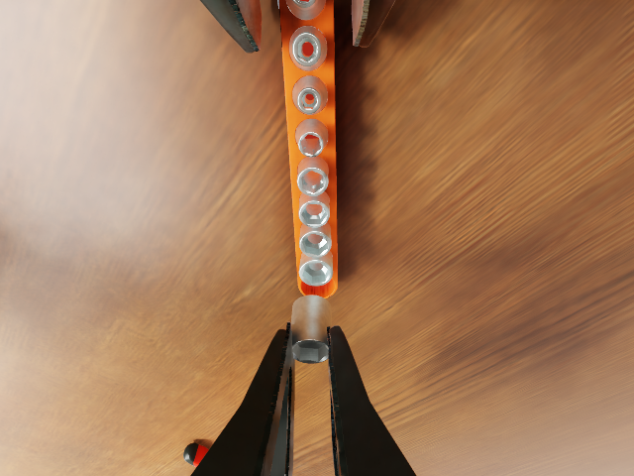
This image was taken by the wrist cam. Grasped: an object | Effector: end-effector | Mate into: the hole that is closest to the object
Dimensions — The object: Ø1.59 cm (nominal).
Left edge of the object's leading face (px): (292, 306)
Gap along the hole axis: 18 mm
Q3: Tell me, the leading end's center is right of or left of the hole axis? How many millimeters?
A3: Left, 2 mm
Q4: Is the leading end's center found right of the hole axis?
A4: No
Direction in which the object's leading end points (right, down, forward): [0.01, -0.61, 0.79]
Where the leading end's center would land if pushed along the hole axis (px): (312, 278)
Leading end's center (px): (311, 307)
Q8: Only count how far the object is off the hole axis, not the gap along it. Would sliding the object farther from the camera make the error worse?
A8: No
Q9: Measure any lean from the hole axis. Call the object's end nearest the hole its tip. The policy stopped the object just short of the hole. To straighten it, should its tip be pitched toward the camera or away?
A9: Its tip should be pitched away from the camera.
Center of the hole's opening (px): (317, 286)
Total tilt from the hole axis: 5°
